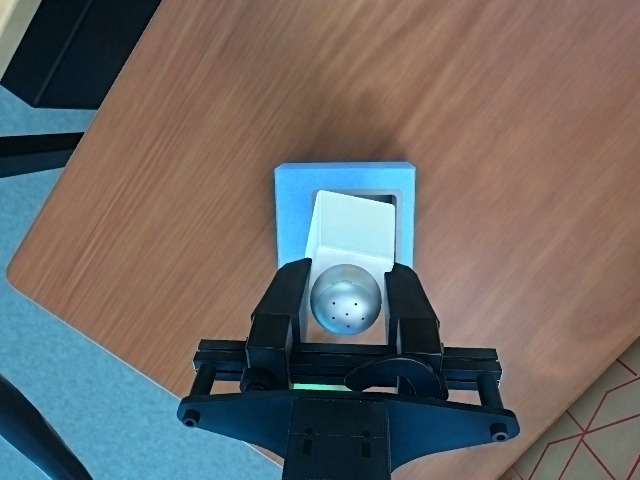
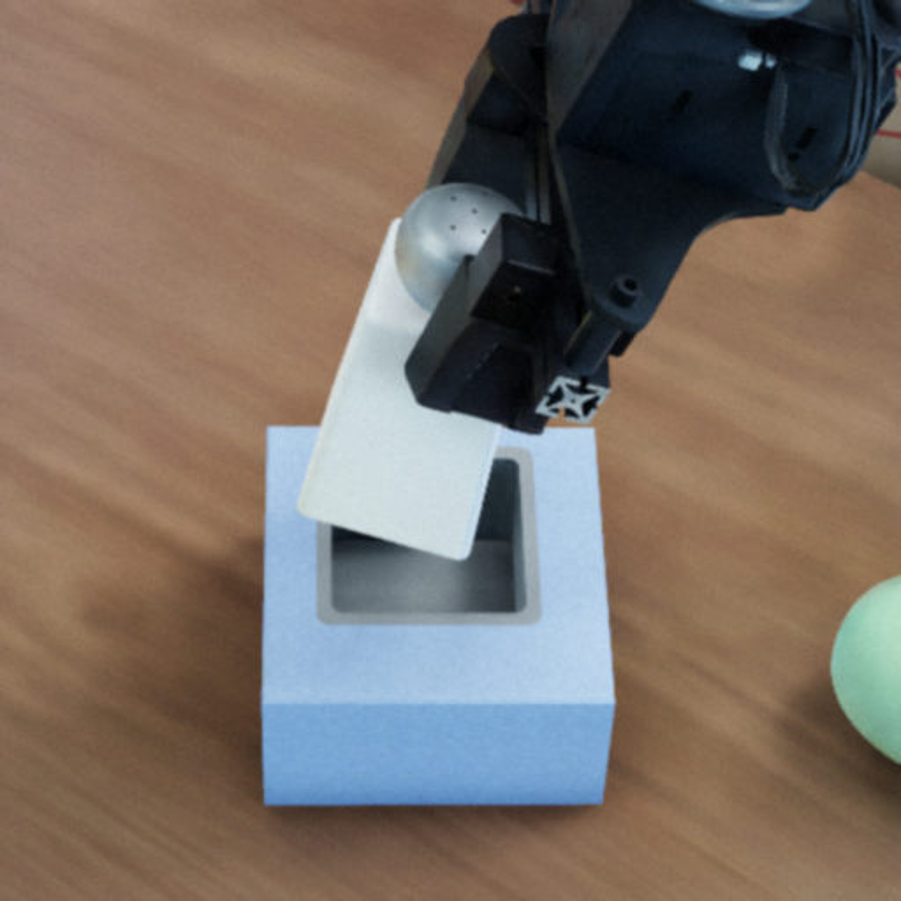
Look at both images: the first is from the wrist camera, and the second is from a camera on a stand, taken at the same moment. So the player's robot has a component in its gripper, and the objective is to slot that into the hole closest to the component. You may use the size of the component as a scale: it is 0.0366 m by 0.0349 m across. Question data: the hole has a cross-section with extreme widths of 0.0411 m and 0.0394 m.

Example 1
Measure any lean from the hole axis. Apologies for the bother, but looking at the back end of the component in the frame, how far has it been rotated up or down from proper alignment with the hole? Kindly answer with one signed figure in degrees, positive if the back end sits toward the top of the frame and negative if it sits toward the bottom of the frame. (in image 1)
-10°

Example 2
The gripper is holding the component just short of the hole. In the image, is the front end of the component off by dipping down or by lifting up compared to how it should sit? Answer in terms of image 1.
up

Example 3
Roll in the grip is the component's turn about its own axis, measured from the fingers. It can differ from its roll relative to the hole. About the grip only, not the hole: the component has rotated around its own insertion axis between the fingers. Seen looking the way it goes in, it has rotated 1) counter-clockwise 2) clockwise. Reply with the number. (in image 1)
2

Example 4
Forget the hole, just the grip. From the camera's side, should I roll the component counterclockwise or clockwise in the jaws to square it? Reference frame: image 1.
counterclockwise

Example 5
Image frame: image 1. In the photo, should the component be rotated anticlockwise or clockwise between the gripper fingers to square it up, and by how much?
It should be rotated 12° anticlockwise between the fingers.

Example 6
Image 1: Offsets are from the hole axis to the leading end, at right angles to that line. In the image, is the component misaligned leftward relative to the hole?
Yes

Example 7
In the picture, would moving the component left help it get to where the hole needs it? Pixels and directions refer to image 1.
No

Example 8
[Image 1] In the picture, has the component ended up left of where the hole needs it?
Yes

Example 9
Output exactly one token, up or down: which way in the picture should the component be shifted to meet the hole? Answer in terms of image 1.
down

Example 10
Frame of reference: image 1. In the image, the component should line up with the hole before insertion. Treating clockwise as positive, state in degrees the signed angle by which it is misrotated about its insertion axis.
+13°
